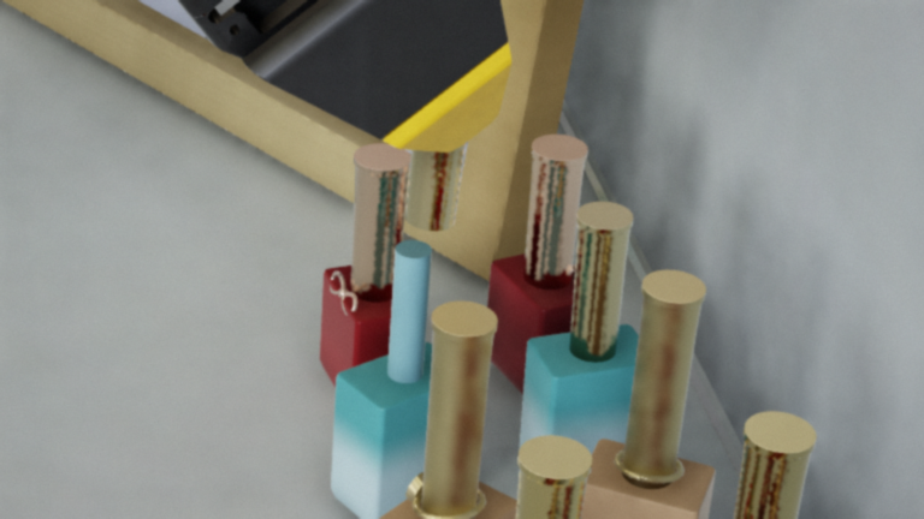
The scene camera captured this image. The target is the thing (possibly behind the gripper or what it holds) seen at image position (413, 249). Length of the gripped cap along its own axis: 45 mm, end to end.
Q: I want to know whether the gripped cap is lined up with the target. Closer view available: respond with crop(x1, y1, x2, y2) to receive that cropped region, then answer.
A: crop(340, 100, 540, 300)
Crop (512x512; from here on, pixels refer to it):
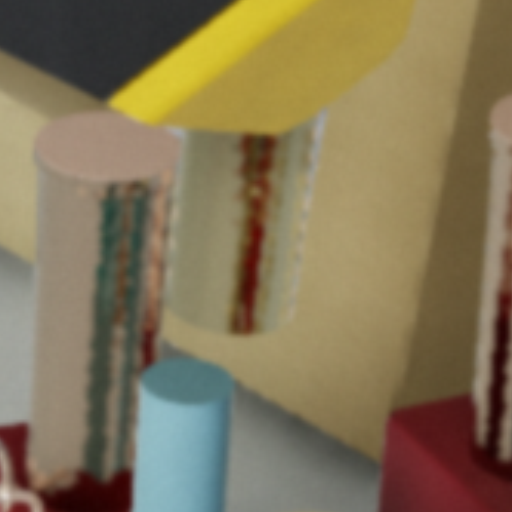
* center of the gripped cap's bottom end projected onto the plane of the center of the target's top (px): (222, 398)
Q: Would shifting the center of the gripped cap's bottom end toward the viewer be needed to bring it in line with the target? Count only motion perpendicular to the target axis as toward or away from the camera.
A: no
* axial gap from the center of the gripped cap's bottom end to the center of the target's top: 10.5 mm
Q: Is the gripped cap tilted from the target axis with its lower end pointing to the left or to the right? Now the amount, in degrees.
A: left, 2°
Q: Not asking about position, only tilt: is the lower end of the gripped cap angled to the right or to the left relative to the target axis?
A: left
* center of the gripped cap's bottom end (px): (229, 305)
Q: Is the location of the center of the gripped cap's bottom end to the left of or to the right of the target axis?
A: right
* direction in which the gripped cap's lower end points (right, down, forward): [-0.11, 0.88, 0.47]
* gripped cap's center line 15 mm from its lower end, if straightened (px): (239, 170)
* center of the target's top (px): (187, 381)
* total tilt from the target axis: 3°
